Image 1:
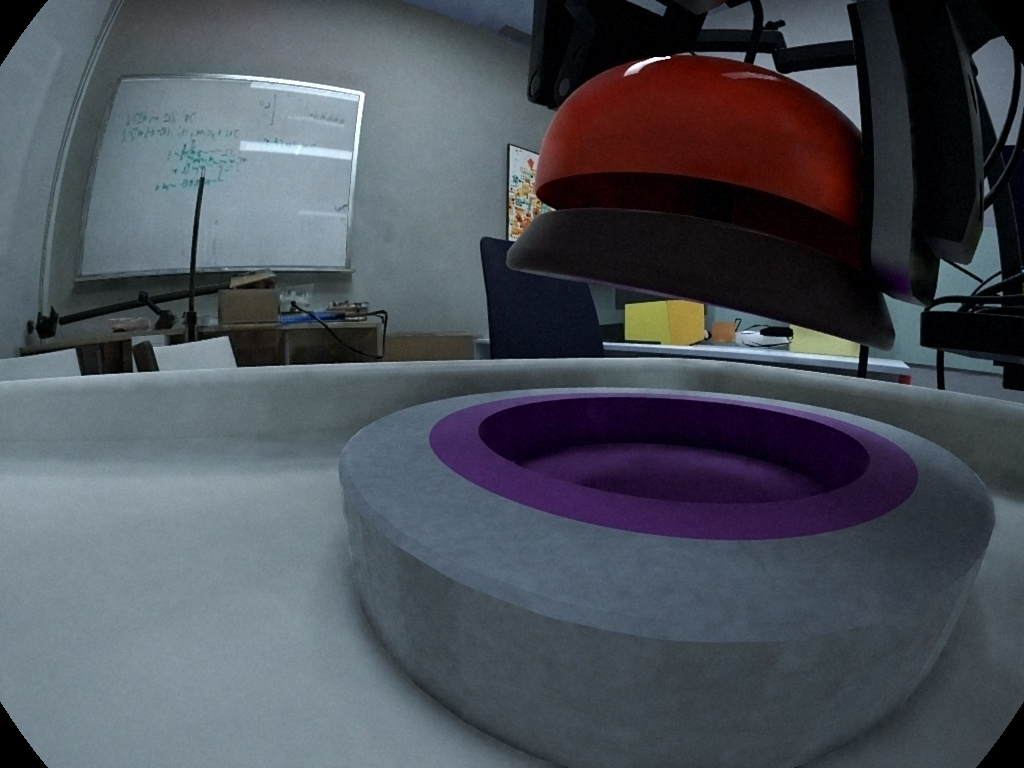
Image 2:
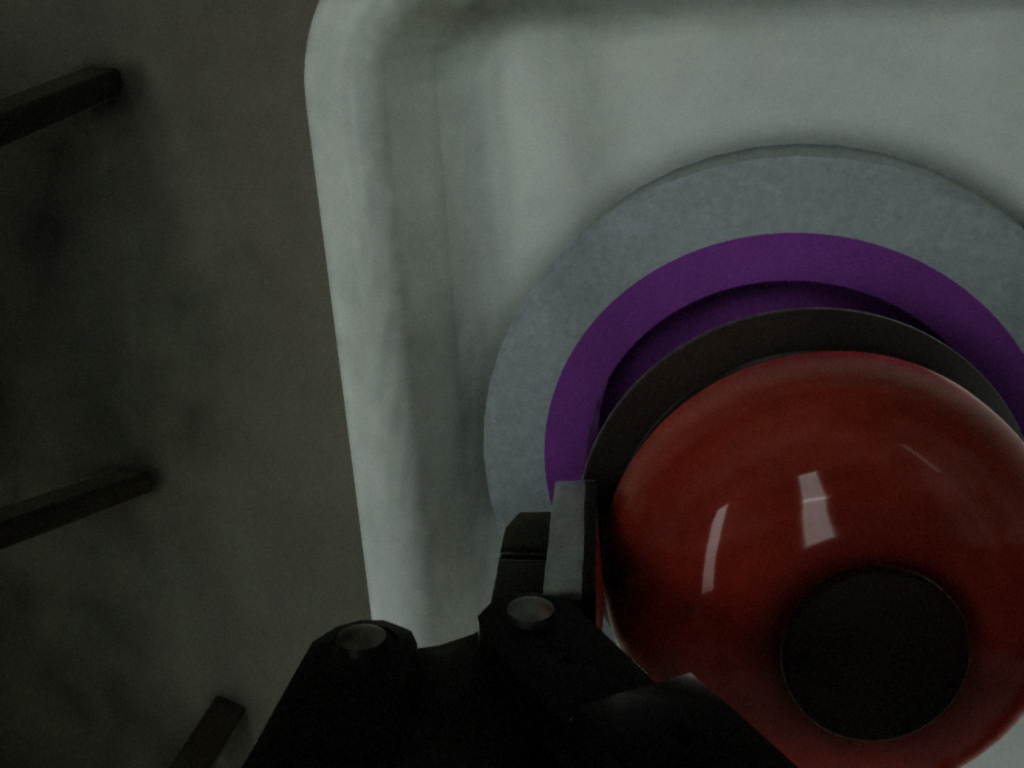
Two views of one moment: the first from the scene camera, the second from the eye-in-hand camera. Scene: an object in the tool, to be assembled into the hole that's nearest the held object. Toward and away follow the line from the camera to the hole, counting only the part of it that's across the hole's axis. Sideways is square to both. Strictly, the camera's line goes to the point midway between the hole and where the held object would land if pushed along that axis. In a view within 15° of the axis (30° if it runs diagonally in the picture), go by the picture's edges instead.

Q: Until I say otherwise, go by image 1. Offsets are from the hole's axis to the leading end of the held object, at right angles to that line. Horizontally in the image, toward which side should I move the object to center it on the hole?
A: The left.
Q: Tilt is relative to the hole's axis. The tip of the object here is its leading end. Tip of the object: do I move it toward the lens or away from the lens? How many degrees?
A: Toward the lens, 5°
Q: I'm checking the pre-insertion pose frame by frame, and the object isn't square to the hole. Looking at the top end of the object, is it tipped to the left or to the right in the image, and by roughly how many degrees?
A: To the right, about 10°
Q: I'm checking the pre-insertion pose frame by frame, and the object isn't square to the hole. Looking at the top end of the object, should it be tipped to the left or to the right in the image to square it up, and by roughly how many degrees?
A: To the left, about 10°
